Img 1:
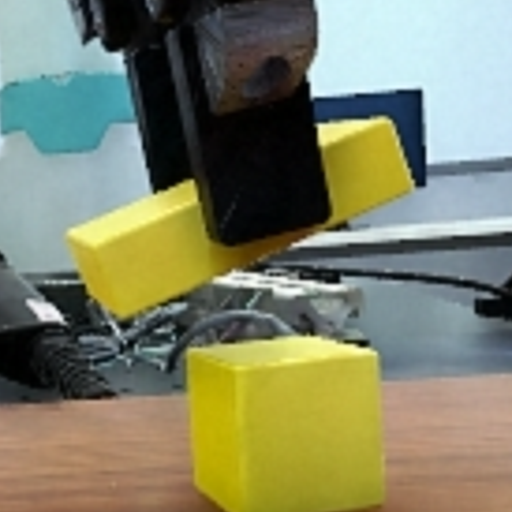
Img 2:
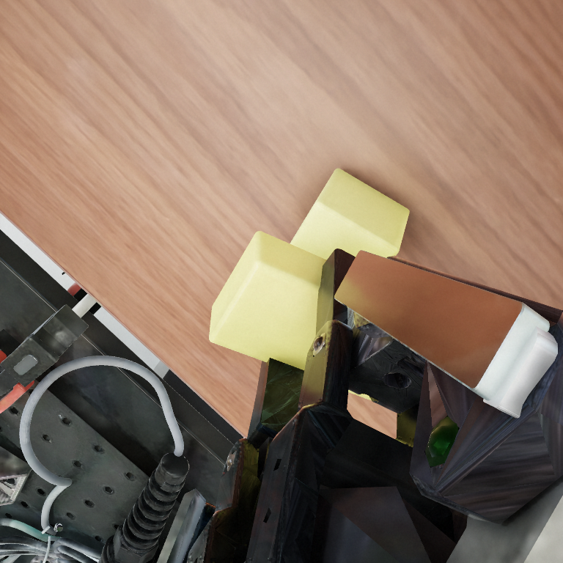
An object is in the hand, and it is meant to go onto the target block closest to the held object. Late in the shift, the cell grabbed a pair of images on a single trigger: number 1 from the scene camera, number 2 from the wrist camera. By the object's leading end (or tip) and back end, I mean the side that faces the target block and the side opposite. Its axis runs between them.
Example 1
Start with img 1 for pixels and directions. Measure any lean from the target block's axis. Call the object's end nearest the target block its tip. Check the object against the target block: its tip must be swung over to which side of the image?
Left

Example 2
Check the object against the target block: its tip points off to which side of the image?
Right

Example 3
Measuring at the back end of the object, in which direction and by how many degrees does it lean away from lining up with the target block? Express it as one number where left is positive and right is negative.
+15°

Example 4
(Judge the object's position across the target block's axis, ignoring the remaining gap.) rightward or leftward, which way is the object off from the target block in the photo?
leftward

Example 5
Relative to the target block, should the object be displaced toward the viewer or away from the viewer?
Toward the viewer

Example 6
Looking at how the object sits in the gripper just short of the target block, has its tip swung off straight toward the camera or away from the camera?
Its tip has swung 12° away from the camera.

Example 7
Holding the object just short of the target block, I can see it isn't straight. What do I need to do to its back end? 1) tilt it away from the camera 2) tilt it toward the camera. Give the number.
1
